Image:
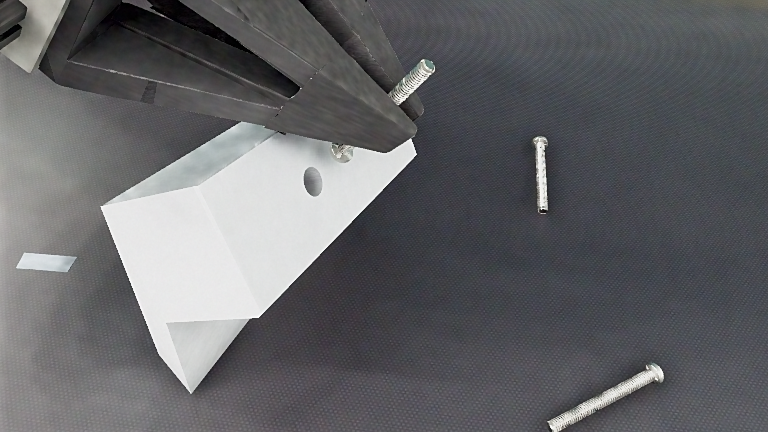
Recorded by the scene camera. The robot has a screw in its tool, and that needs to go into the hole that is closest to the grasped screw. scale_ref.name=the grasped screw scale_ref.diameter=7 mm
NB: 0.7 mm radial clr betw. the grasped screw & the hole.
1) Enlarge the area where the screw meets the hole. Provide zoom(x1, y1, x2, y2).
zoom(250, 60, 400, 210)
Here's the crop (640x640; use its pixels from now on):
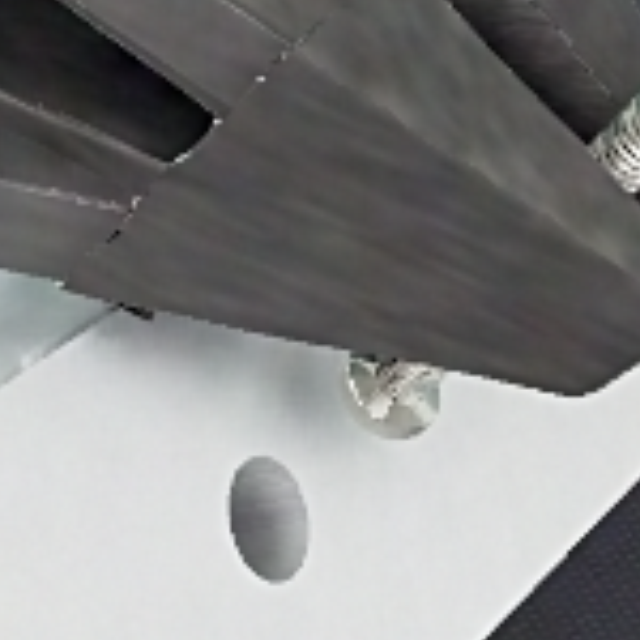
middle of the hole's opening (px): (269, 519)
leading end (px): (374, 403)
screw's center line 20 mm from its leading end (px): (540, 240)
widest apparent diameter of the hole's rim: 130 px
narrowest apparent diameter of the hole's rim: 80 px
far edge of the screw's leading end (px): (412, 390)
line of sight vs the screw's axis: 44 deg
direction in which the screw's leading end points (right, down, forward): [-0.55, 0.42, 0.73]
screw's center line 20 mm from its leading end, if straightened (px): (635, 347)
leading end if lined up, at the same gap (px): (334, 507)
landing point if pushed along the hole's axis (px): (311, 416)
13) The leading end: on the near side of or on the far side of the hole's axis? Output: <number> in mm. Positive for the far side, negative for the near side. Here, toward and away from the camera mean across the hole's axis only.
+7
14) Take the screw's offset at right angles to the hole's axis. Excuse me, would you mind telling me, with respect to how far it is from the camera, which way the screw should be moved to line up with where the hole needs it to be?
Nearer the camera
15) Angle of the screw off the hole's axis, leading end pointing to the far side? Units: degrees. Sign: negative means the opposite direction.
+16
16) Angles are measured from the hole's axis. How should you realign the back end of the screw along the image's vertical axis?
Tilt it down
